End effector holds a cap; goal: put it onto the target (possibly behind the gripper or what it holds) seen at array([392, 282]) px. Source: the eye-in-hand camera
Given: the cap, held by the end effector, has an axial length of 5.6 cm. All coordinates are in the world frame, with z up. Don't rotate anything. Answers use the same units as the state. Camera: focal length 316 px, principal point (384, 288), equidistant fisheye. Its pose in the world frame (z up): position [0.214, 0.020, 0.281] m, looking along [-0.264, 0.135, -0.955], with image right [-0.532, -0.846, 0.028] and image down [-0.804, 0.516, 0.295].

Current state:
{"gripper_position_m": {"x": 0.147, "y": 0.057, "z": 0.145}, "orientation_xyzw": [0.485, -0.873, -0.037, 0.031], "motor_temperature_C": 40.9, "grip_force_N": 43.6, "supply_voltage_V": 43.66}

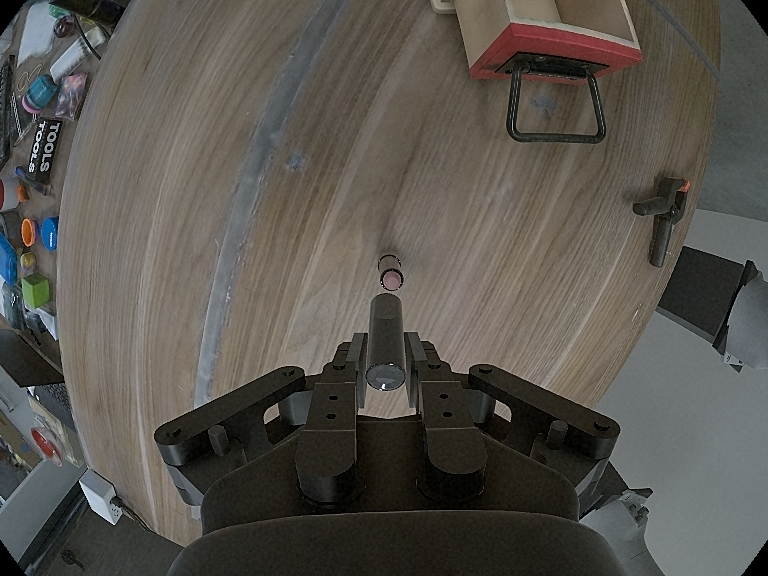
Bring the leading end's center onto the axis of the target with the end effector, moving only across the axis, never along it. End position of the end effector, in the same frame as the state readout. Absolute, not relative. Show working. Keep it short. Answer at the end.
Now at {"x": 0.147, "y": 0.057, "z": 0.145}
Move by {"x": 0.003, "y": -0.008, "z": 0.000}
x: 0.147 + 0.003 = 0.150
y: 0.057 - 0.008 = 0.049
z: 0.145 + 0.000 = 0.145
Answer: {"x": 0.150, "y": 0.049, "z": 0.145}
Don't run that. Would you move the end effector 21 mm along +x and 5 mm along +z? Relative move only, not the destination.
{"x": 0.021, "y": 0.000, "z": 0.005}
